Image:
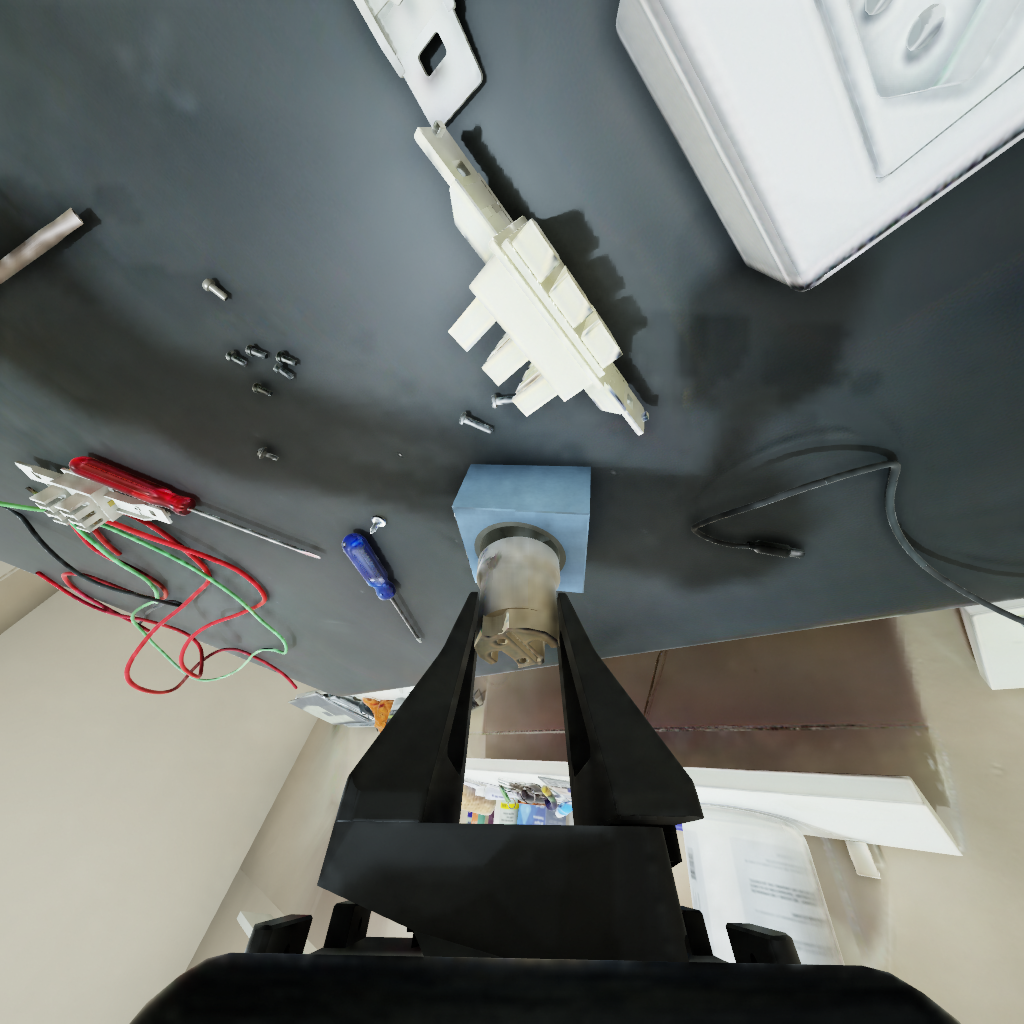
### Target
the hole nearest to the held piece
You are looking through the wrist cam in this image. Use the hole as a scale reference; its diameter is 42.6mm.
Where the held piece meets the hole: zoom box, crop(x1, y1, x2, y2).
crop(400, 500, 580, 680)
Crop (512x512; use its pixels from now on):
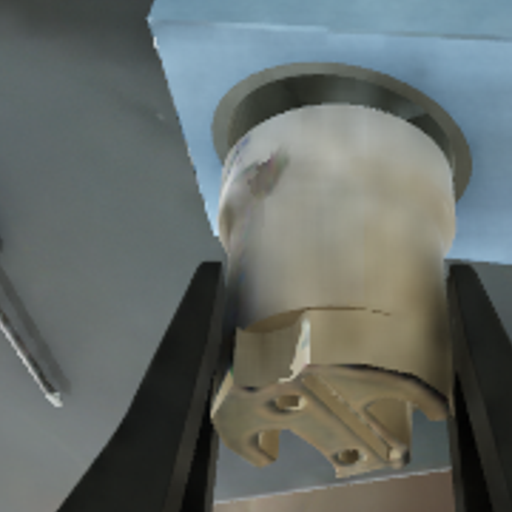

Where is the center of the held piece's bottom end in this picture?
[336, 183]

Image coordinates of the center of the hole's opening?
[339, 155]

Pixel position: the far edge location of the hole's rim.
[325, 220]

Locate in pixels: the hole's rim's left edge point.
[225, 131]

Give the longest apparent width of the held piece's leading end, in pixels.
229 px

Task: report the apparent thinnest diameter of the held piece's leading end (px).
154 px

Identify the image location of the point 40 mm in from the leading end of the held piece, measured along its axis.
[335, 397]

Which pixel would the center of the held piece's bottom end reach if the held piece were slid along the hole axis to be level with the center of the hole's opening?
[342, 154]

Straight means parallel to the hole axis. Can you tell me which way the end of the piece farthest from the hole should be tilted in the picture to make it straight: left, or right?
Left

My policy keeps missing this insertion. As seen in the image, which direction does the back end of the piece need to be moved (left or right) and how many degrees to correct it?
Left, 9 degrees

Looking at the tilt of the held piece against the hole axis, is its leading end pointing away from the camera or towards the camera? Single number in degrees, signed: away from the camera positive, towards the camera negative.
+5

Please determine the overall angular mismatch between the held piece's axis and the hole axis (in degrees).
10°

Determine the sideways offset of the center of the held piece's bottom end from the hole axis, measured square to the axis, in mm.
0.7 mm
